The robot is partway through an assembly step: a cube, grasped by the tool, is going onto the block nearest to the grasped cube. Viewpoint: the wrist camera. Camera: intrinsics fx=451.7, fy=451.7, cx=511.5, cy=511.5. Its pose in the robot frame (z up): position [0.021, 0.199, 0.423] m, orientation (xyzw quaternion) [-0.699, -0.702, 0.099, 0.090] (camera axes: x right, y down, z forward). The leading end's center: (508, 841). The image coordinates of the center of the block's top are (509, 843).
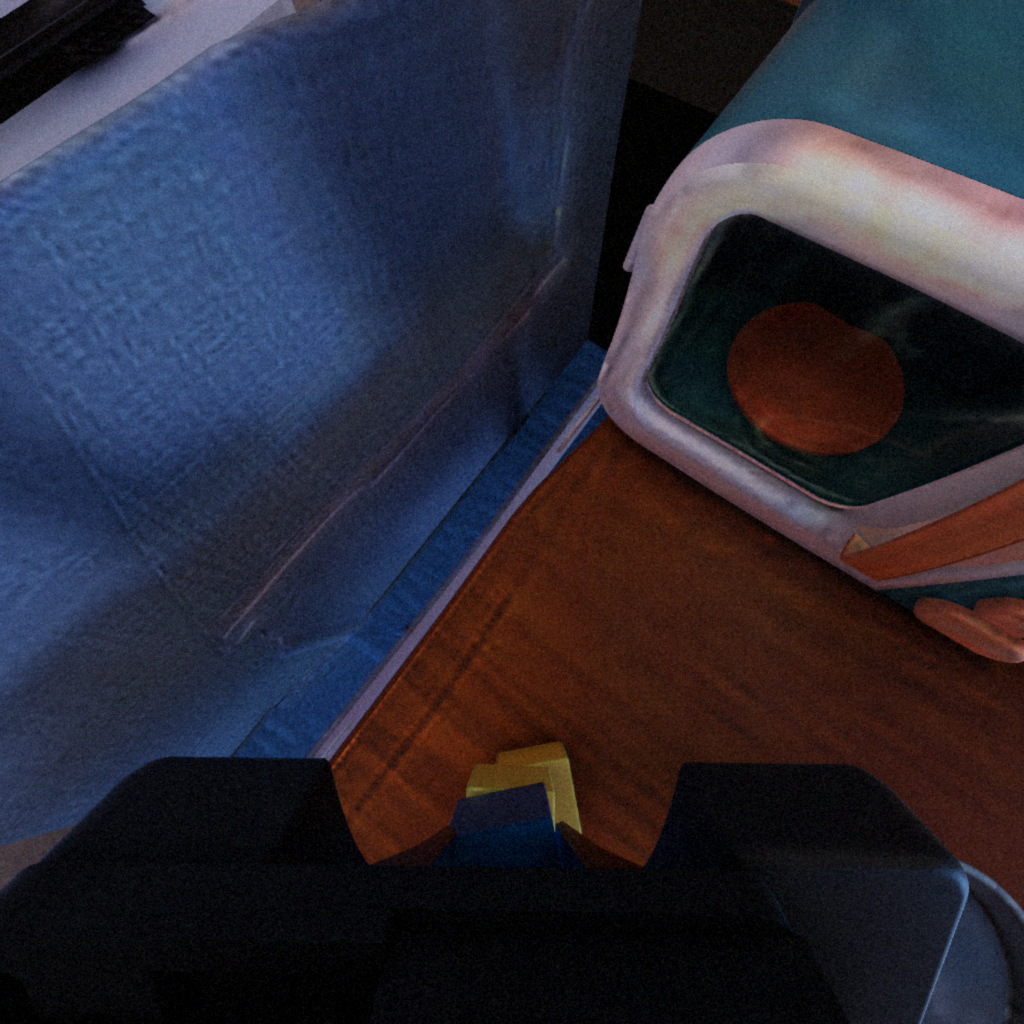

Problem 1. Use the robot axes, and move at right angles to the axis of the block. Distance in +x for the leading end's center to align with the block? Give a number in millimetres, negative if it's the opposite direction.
1

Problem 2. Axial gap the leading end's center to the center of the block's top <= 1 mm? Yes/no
yes

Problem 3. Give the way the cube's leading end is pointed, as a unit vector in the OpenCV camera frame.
[0.00, 0.25, 0.97]

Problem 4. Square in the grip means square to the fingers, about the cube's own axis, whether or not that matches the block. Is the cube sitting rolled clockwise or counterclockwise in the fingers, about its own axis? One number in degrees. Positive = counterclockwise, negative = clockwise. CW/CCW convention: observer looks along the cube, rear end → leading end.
11

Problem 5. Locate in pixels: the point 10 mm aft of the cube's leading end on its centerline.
(508, 857)

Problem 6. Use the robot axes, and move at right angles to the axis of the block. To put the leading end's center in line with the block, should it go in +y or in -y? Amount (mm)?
0 mm

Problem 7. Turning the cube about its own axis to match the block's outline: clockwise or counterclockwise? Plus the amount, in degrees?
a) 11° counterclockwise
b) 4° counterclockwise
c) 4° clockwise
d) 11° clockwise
d

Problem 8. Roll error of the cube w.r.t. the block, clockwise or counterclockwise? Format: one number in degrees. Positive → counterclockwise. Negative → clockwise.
11

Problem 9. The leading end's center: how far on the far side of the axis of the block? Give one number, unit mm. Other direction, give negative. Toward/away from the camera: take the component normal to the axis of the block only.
-1

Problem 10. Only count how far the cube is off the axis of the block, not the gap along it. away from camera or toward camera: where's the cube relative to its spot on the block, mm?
toward camera, 1 mm

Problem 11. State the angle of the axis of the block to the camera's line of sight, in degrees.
21°

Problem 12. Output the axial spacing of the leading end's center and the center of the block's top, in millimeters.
1 mm

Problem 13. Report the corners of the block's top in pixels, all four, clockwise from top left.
(465, 787), (555, 788), (557, 902), (462, 901)

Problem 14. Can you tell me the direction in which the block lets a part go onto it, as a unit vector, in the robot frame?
[0.00, 0.00, -1.00]

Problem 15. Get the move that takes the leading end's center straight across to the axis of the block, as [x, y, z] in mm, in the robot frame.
[0.6, 0.3, 0.0]

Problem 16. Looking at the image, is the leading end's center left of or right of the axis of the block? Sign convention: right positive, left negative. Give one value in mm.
0

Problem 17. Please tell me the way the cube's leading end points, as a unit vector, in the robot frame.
[-0.01, -0.01, -1.00]

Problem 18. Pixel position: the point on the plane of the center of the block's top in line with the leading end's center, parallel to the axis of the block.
(508, 840)
